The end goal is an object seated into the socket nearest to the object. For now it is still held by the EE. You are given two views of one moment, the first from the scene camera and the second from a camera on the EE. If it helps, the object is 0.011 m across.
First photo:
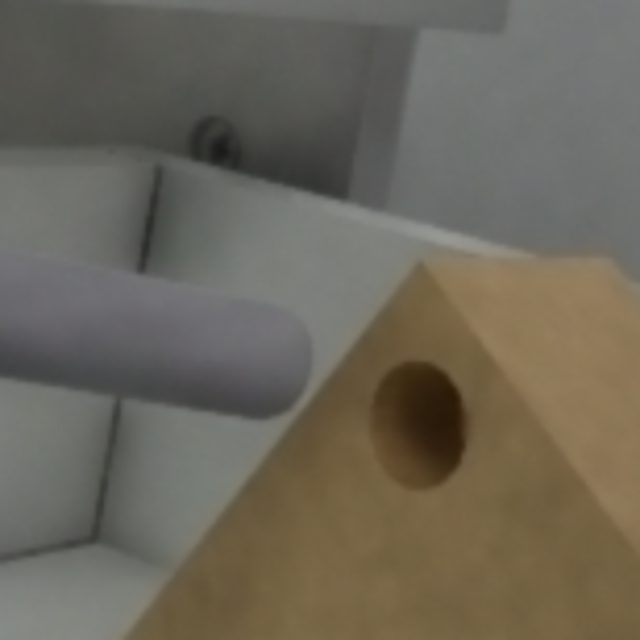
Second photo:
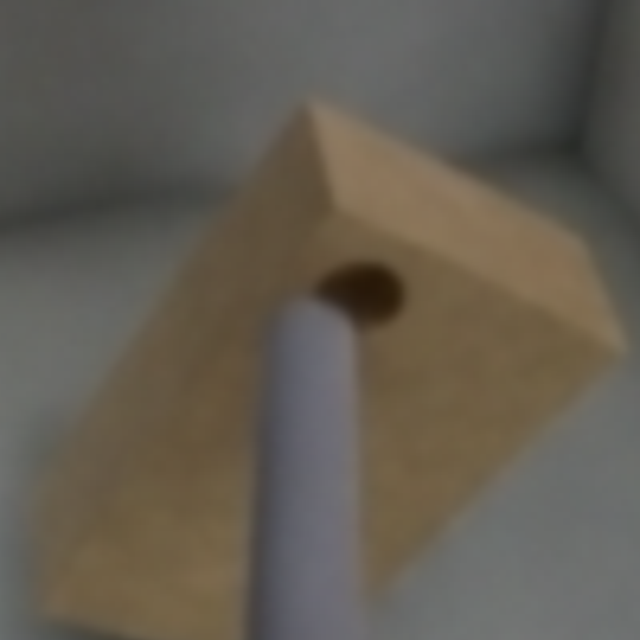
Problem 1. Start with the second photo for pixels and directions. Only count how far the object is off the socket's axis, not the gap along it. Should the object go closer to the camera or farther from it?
Farther
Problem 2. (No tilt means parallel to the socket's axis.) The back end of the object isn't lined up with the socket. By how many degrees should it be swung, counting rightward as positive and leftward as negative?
+6°
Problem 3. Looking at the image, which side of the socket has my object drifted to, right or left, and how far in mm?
Left, 7 mm
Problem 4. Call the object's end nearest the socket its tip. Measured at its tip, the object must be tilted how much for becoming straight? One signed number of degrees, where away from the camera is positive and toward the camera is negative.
-9°
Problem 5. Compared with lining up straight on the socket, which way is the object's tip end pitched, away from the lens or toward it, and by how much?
Away from the lens, 9°
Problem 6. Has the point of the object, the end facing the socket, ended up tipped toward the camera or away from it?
Away from it
